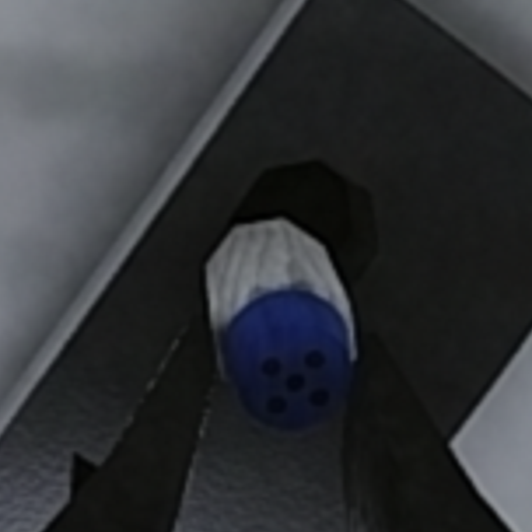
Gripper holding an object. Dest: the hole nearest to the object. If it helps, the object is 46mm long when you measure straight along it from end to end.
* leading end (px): (266, 275)
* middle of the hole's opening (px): (305, 235)
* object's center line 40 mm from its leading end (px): (291, 365)
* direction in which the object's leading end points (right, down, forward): [0.04, -0.26, 0.96]
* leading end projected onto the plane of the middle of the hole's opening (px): (265, 273)
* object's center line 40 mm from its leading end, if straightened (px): (300, 328)
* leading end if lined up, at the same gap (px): (306, 237)
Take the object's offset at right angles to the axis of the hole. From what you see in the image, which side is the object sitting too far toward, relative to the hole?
The left
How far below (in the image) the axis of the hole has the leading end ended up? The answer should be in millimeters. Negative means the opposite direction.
+7.3
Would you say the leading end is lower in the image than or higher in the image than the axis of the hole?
lower
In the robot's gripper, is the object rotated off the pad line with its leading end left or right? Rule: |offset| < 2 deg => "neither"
neither
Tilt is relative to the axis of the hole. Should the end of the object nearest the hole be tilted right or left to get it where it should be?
left
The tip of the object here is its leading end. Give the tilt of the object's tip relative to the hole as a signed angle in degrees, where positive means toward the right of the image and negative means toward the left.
+2°
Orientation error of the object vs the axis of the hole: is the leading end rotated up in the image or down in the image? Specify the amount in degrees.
up, 8 deg
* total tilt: 9 deg
